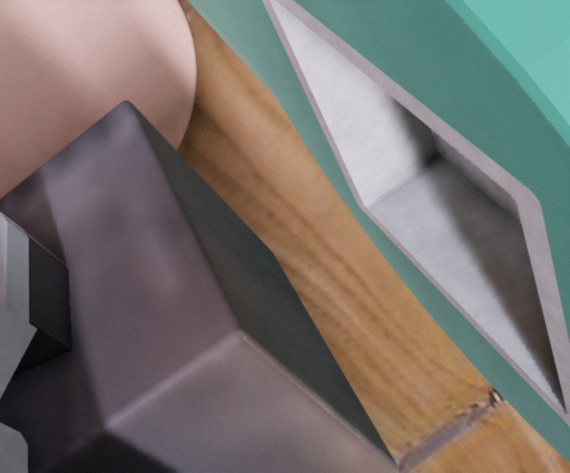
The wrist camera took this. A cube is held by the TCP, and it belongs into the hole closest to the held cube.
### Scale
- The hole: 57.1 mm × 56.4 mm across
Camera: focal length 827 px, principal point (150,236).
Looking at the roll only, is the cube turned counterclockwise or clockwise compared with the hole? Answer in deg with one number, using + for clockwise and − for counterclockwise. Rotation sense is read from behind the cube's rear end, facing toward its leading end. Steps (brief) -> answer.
Across its leading end, its midline runs from (208,182) to (335,414)
Matched to the hole, that would run from (207,181) to (336,414)
So it's rolled about 1° counterclockwise
Answer: -1
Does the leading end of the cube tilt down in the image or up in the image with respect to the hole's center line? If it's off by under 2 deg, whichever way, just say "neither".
neither
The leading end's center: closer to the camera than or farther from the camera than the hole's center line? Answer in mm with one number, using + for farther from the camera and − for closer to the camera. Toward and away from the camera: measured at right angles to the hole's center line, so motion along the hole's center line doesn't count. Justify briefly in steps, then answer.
Leading end at (262,281), hole at (416,203)
Gap along the axis ≈ 26.2 mm
Pushed straight in, it lands at (398,187)
Its miss has a component of 4.2 px farther from the camera
Scale that way ≈ 1.39 px/mm
Offset = 4.2 / 1.39 = 3.0 mm
Answer: 3.0
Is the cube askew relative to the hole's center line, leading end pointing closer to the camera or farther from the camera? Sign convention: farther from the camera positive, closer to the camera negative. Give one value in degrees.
-9
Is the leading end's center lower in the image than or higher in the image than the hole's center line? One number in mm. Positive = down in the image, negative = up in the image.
-3.5
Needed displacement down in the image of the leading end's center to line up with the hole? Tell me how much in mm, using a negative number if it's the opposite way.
3.5
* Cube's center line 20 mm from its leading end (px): (165,350)
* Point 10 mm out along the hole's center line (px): (362,240)
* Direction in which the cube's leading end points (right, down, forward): [0.78, -0.58, -0.22]
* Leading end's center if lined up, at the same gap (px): (276,299)
